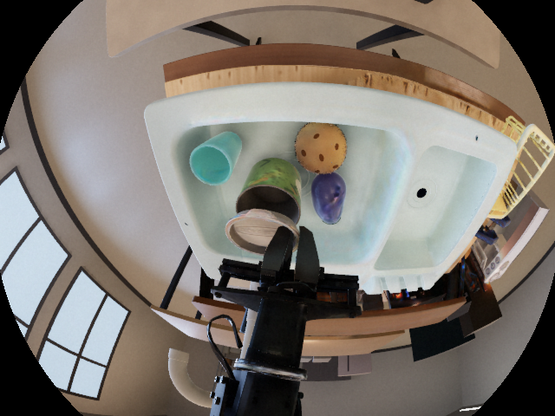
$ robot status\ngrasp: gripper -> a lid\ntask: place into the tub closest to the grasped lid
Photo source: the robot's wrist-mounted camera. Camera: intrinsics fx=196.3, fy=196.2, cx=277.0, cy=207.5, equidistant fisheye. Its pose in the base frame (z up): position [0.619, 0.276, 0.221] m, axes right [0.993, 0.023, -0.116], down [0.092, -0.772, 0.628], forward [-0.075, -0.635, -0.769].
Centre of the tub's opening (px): (267, 212)
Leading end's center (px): (264, 229)
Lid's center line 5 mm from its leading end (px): (263, 234)
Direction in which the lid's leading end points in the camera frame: [0.13, -0.75, 0.65]
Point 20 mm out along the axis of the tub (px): (263, 227)
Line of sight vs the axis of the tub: 42°
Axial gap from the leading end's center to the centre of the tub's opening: 22.1 mm

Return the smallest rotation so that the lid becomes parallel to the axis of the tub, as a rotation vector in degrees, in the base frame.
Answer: [-10, 1, 0]

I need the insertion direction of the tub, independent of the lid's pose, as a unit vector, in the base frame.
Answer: [0.00, 0.00, -1.00]

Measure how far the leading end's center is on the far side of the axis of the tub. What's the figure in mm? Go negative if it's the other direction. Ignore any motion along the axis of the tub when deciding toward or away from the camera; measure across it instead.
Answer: 0.2

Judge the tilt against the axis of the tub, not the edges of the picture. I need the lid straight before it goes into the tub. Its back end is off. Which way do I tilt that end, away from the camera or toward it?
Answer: Toward the camera.

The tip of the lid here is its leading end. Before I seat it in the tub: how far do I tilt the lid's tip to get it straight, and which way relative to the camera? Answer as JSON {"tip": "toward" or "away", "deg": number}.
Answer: {"tip": "away", "deg": 10}
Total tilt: 10°
